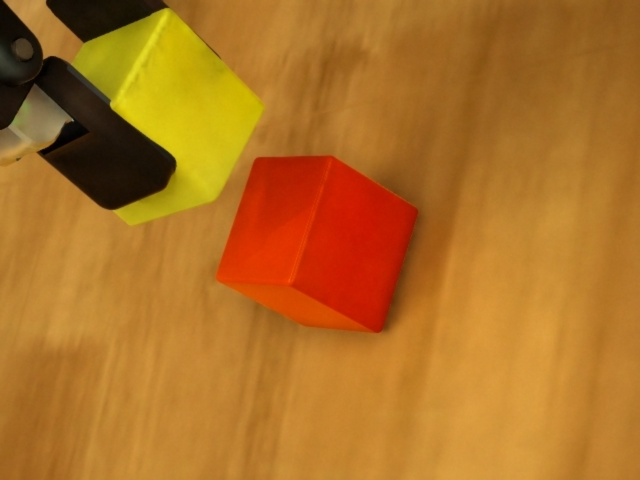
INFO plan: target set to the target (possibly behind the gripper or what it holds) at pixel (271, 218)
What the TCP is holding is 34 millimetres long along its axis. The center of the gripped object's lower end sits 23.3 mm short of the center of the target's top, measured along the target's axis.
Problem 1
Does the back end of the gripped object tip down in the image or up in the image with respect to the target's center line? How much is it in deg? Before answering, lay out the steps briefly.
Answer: Leading end at (198, 167)
30 mm back along its center line: (110, 82)
If it were straight, that would be at (98, 110)
The difference has a component of 30.3 px up in the image
At about 4.61 px/mm, that's 30.3 / 4.61 = 6.6 mm
Its back end leans asin(6.6 / 30) = 13° that way, so its leading end points down in the image
Answer: up, 13°

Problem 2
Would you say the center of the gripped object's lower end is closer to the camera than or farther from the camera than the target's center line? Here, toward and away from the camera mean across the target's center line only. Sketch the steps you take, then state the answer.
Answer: Leading end at (198, 167), target at (271, 218)
Gap along the axis ≈ 23.3 mm
Pushed straight on, it lands at (269, 207)
Its miss has a component of 7.2 px farther from the camera
Scale that way ≈ 2.57 px/mm
Offset = 7.2 / 2.57 = 2.8 mm
Answer: farther

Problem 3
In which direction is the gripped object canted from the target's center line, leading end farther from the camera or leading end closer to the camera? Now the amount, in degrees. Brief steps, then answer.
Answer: If it were straight, the gripped object would be seen about 56° from end-on
It's seen about 62° from end-on
Its back end leans 62 - 56 = 6° farther from the camera, so its leading end points closer to the camera
Answer: closer, 6°
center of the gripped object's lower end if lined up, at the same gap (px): (200, 178)
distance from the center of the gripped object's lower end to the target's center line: 3.5 mm
